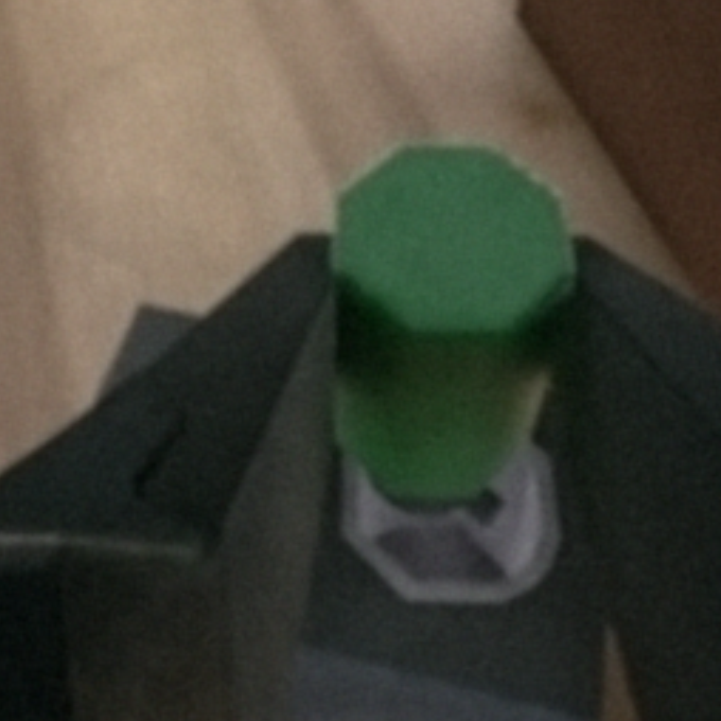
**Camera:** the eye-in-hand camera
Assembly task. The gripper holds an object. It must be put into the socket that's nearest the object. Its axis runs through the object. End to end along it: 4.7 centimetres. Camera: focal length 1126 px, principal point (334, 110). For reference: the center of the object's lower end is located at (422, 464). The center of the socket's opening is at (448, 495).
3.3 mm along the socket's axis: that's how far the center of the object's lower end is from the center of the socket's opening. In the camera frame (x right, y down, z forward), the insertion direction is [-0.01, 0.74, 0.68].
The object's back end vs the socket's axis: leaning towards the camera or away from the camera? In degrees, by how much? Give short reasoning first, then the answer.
Leading end at (422, 464)
30 mm back along its center line: (439, 330)
If it were straight, that would be at (441, 303)
The difference has a component of 26.0 px towards the camera
At about 8.27 px/mm, that's 26.0 / 8.27 = 3.1 mm
Its back end leans asin(3.1 / 30) = 6° that way, so its leading end points away from the camera
Answer: towards, 6 deg
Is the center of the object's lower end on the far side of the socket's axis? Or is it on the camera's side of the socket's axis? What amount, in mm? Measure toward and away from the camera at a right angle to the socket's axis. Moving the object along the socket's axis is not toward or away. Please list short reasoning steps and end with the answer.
Leading end at (422, 464), socket at (448, 495)
Gap along the axis ≈ 3.3 mm
Pushed straight in, it lands at (420, 478)
Its miss has a component of 11.4 px away from the camera
Scale that way ≈ 7.77 px/mm
Offset = 11.4 / 7.77 = 1.5 mm
Answer: far side, 1.5 mm
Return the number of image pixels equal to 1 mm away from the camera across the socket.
7.9
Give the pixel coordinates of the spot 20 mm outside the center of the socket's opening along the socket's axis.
(463, 398)
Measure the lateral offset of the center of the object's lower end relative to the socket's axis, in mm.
3.7 mm
